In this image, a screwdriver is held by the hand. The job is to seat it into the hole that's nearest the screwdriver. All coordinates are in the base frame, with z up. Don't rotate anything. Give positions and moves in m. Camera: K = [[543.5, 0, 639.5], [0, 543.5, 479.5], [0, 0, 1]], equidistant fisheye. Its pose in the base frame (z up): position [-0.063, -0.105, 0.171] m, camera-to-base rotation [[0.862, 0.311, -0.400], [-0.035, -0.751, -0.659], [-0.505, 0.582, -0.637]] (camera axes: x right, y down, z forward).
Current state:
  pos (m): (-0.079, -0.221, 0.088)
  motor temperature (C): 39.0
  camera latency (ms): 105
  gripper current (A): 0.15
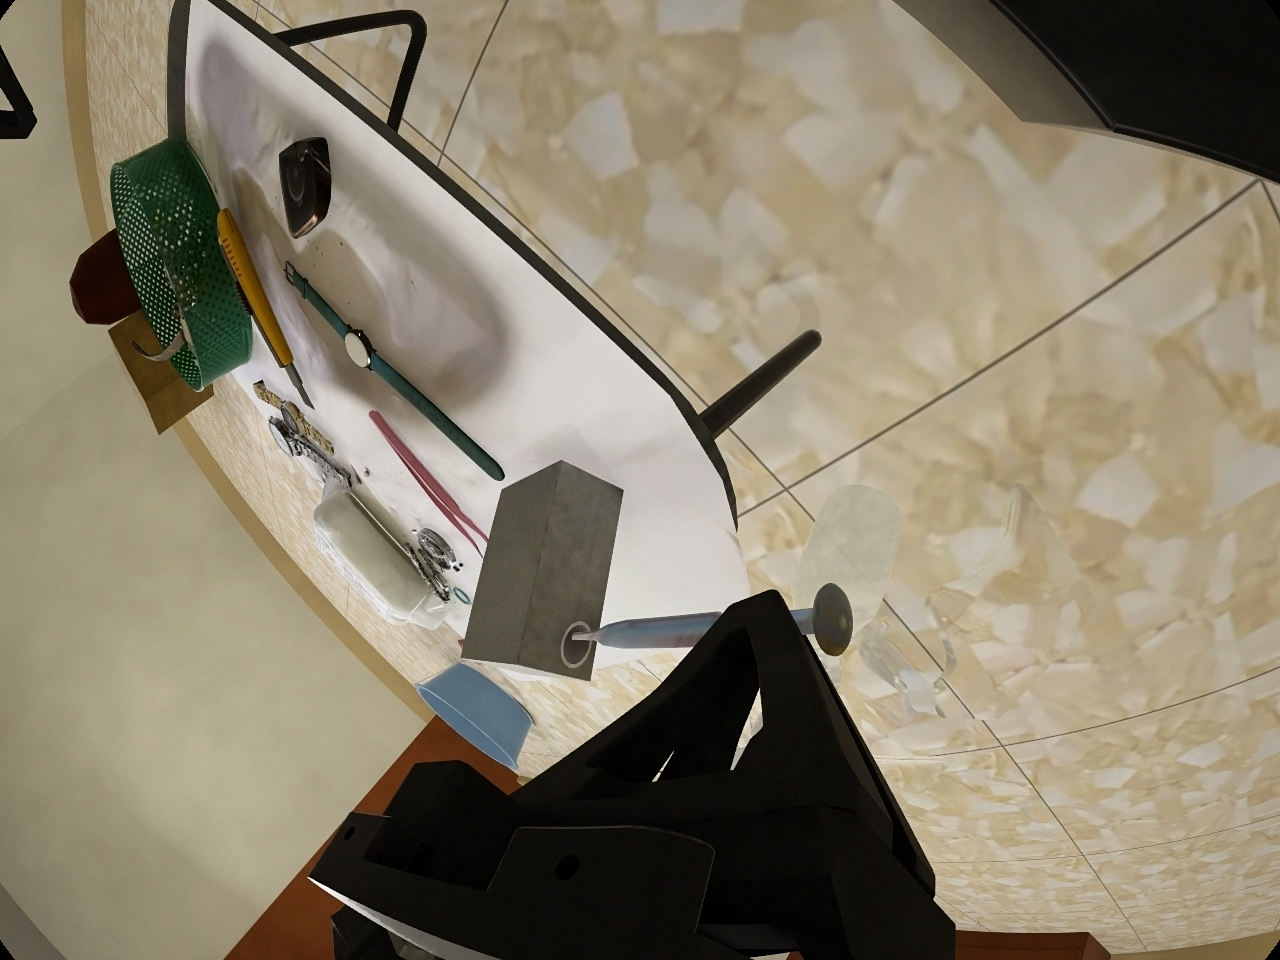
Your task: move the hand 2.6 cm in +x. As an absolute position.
(-0.053, -0.221, 0.088)
